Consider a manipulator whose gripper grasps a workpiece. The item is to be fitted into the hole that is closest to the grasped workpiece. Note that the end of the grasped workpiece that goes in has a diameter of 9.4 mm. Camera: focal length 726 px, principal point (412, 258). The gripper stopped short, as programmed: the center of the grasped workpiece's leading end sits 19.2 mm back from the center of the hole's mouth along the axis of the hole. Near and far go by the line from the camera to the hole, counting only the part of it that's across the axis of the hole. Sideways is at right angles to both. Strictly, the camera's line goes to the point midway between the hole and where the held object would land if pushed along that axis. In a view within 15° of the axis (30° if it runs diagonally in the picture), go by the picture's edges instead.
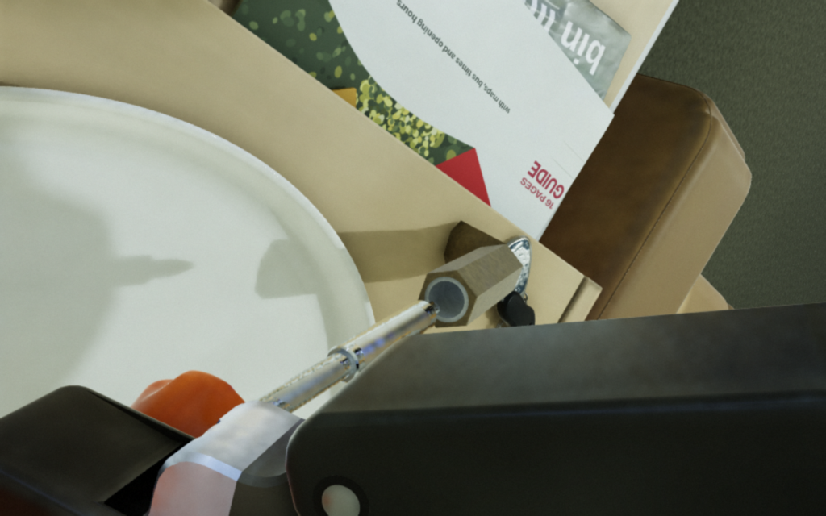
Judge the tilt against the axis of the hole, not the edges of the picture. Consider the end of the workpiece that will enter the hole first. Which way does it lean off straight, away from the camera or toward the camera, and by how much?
Toward the camera, 3°
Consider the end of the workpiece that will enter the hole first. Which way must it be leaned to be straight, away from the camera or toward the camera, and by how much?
Away from the camera, 3°
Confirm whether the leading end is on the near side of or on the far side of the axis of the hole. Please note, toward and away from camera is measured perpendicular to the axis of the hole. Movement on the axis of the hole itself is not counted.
Near side
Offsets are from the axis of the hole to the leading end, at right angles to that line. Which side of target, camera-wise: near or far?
Near.
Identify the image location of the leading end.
(437, 306)
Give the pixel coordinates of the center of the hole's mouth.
(446, 299)
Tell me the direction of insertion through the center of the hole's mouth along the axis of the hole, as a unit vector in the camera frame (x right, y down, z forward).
[0.40, -0.16, 0.90]
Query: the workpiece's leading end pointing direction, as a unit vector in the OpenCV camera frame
[0.43, -0.19, 0.88]
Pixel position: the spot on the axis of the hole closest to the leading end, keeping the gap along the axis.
(424, 312)
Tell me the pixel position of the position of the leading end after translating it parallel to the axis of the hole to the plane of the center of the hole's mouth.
(458, 293)
